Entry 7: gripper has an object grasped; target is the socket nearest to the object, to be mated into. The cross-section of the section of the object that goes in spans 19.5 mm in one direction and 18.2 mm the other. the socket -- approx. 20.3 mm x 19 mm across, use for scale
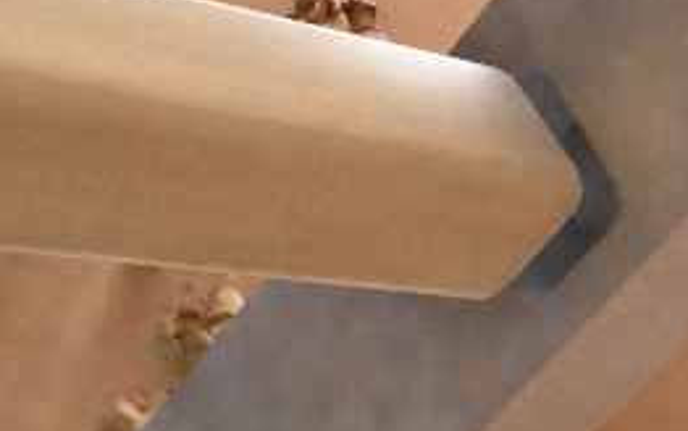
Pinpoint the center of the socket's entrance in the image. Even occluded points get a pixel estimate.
x=532, y=186
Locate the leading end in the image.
x=508, y=185
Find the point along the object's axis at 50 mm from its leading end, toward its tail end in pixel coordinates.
x=130, y=121
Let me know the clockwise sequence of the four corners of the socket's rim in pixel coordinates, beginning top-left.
x=536, y=55, x=630, y=207, x=528, y=316, x=442, y=166
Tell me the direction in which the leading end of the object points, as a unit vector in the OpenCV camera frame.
[0.57, 0.18, 0.80]
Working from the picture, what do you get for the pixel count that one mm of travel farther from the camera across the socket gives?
6.8
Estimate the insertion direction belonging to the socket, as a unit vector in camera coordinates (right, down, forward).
[0.64, 0.02, 0.77]
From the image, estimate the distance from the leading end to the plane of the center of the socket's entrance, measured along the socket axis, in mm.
3.7 mm
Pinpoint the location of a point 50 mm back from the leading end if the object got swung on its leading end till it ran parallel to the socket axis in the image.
x=94, y=217
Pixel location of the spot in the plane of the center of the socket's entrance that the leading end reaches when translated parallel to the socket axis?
x=532, y=183
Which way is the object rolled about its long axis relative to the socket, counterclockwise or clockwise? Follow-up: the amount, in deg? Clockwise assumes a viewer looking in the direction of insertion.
Counterclockwise, 6°
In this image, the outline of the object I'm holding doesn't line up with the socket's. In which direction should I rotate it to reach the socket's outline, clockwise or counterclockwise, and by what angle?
Clockwise, 6°.
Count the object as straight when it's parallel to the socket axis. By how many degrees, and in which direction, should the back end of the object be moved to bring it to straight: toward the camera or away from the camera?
5°, away from the camera
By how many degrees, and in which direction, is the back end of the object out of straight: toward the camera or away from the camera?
5°, toward the camera
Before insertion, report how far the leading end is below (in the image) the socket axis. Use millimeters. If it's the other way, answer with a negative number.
-0.3
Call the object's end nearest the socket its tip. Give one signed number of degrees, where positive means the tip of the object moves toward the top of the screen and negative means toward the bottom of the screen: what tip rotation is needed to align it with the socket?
9
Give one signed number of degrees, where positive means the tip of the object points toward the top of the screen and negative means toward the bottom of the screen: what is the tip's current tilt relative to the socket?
-9
